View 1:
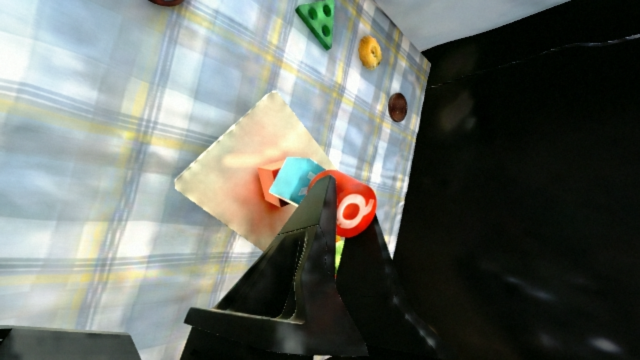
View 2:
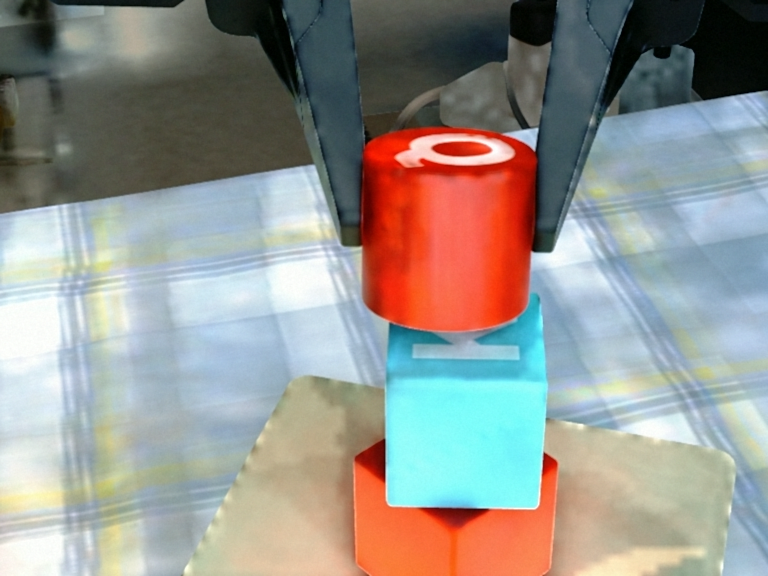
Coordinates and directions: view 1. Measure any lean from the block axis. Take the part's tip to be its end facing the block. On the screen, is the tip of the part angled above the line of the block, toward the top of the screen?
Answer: Yes
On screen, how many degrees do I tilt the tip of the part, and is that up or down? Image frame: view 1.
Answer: 12.2°, down
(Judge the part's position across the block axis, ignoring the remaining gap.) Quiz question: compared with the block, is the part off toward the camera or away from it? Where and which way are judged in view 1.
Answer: Away from it
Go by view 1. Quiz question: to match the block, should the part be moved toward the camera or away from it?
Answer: Toward it
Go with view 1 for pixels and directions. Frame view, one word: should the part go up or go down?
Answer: up
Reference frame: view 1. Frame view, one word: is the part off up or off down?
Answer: down
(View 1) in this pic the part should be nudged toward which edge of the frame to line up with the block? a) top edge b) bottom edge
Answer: a
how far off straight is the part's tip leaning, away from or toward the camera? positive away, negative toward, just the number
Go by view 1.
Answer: +4.2°
